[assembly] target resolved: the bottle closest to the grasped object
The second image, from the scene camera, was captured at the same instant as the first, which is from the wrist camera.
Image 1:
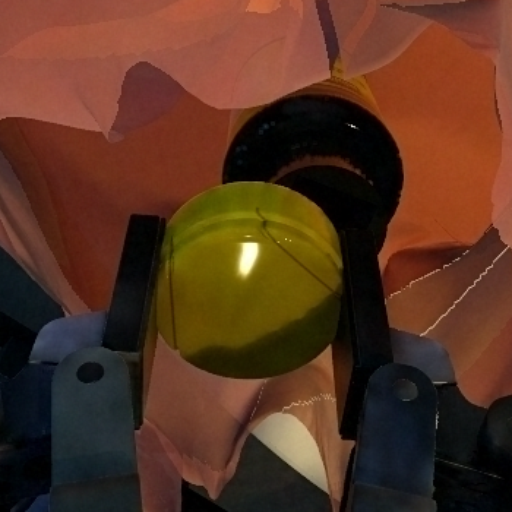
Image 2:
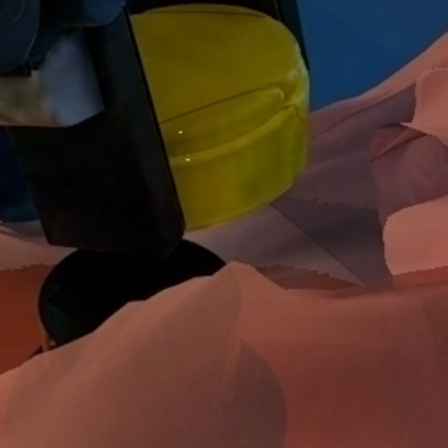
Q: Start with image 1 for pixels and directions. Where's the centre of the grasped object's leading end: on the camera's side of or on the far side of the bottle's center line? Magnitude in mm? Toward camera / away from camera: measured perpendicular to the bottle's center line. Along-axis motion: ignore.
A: 2 mm to the camera's side
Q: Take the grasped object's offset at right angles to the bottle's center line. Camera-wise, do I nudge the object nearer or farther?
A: farther
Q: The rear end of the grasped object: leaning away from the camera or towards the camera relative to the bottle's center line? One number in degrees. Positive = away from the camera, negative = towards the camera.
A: 7
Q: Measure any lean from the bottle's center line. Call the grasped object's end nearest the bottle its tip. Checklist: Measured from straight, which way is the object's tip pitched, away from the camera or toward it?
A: The tip is pitched 7° toward the camera.
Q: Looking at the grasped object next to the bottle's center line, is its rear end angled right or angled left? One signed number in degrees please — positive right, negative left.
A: -1
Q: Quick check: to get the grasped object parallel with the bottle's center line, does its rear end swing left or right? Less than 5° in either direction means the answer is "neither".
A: neither
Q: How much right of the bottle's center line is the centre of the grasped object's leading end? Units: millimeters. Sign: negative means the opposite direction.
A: -16
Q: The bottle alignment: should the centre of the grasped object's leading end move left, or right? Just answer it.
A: Right
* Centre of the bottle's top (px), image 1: (320, 227)
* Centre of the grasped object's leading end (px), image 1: (251, 259)
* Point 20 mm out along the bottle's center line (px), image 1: (326, 268)
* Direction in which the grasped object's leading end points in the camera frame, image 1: [-0.04, -0.48, 0.88]
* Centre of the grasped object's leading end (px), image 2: (179, 158)
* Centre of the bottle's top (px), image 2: (138, 298)
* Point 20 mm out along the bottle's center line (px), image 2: (134, 201)
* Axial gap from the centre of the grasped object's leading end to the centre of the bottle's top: 16 mm
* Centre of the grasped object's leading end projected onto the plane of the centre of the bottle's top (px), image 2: (179, 237)
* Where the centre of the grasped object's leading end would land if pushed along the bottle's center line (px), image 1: (251, 226)
